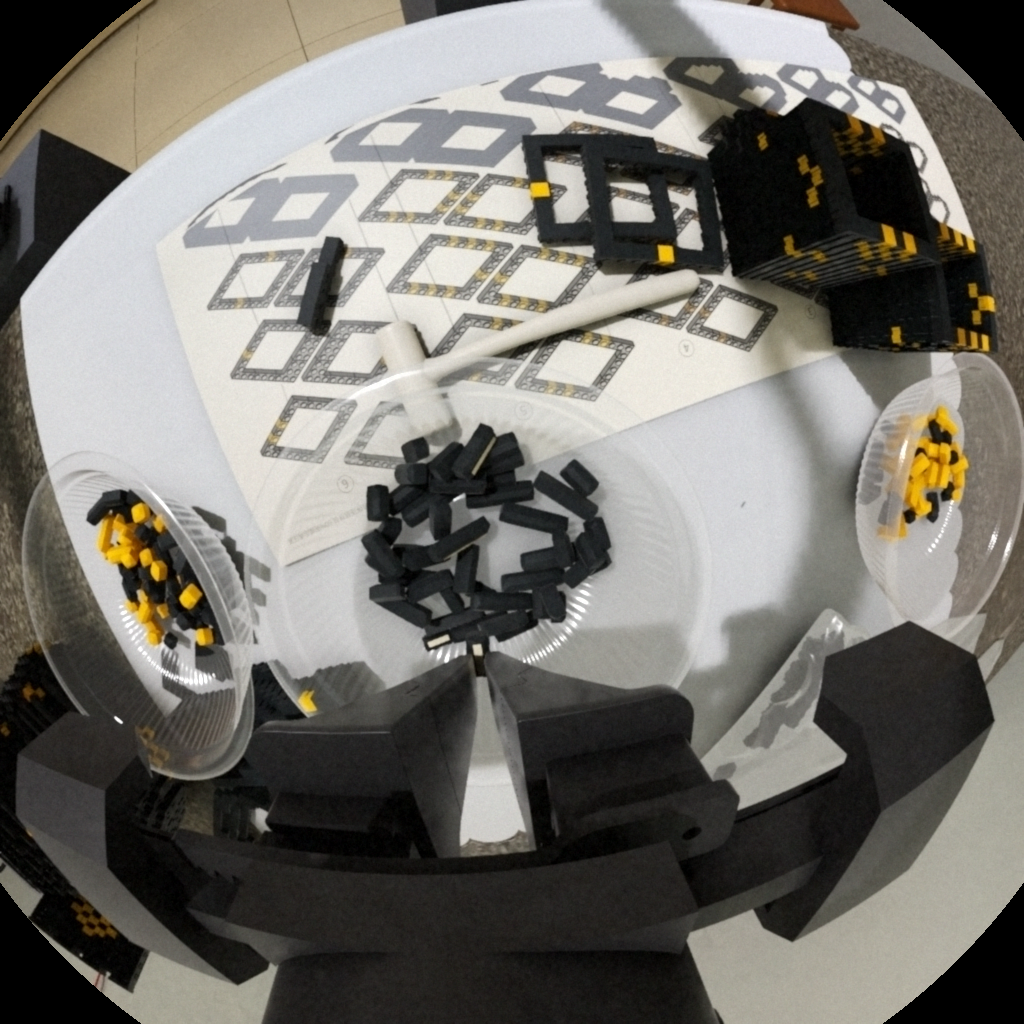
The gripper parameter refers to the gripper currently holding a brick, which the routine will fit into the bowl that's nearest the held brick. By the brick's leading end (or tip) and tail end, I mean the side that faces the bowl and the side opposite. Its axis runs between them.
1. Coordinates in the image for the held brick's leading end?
(479,651)
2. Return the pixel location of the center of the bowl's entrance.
(476,626)
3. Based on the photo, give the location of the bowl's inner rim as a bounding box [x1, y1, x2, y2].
[262, 385, 696, 776]
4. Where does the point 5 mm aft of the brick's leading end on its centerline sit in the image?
(479,657)
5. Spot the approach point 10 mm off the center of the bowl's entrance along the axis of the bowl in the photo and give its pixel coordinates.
(476,642)
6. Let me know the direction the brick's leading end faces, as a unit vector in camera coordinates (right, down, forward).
[-0.06, -0.06, 1.00]
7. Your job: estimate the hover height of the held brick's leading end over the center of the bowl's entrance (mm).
4.5
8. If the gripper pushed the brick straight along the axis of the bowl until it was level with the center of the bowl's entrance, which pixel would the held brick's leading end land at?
(479,644)
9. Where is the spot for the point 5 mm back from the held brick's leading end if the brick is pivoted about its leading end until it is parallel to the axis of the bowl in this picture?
(479,659)
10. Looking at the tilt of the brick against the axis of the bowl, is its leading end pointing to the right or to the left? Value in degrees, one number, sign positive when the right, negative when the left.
0.0
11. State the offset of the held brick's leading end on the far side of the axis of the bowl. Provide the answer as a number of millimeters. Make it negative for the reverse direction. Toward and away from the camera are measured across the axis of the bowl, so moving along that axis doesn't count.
6.9
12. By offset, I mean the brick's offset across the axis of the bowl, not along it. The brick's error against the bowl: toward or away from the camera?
Away
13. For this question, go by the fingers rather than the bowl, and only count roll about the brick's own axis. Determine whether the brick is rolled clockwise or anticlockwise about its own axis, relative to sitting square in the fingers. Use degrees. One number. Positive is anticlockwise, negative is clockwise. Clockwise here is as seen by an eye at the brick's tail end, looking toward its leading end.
0.7
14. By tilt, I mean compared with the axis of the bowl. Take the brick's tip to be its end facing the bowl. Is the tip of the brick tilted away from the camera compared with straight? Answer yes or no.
yes
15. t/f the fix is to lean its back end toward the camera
false
